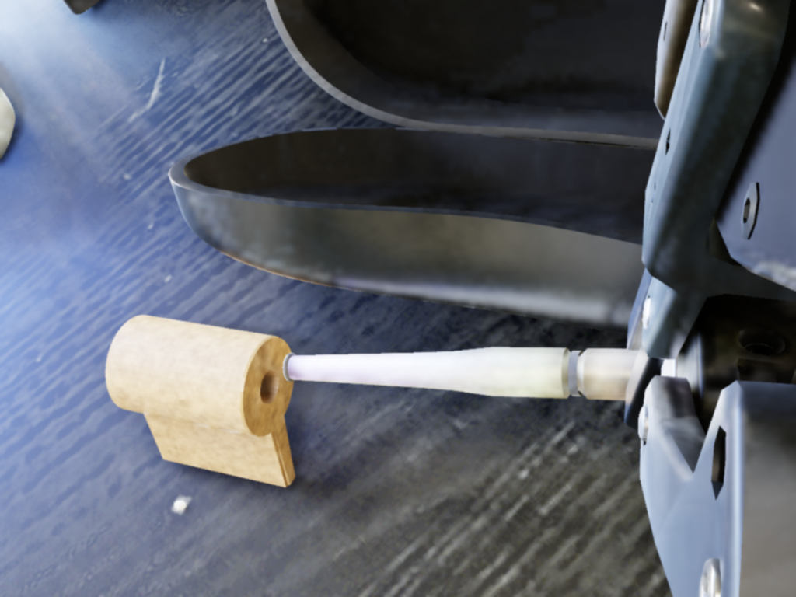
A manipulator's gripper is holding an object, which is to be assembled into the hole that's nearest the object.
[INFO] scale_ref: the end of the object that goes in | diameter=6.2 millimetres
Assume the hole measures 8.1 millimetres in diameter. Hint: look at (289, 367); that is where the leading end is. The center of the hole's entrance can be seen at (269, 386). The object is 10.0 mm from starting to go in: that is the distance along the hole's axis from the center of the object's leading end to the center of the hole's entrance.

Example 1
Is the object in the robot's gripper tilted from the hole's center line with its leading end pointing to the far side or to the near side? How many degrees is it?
far side, 1°
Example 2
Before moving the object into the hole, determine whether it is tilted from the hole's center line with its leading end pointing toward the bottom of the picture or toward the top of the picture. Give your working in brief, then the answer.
Leading end at (289, 367)
50 mm back along its center line: (520, 372)
If it were straight, that would be at (518, 407)
The difference has a component of 34.1 px toward the top of the picture
At about 5.24 px/mm, that's 34.1 / 5.24 = 6.5 mm
Its rear end leans asin(6.5 / 50) = 7° that way, so its leading end points toward the bottom of the picture
Final answer: down
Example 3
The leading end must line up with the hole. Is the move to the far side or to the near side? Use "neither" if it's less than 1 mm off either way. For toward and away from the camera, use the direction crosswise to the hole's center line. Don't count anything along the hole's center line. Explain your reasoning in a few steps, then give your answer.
Leading end at (289, 367), hole at (269, 386)
Gap along the axis ≈ 10.0 mm
Pushed straight in, it lands at (248, 360)
Its miss has a component of 25.6 px to the near side
Scale that way ≈ 2.24 px/mm
Offset = 25.6 / 2.24 = 11.4 mm
Final answer: far side
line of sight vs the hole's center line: 61°
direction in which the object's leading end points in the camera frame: [-0.93, 0.01, 0.37]
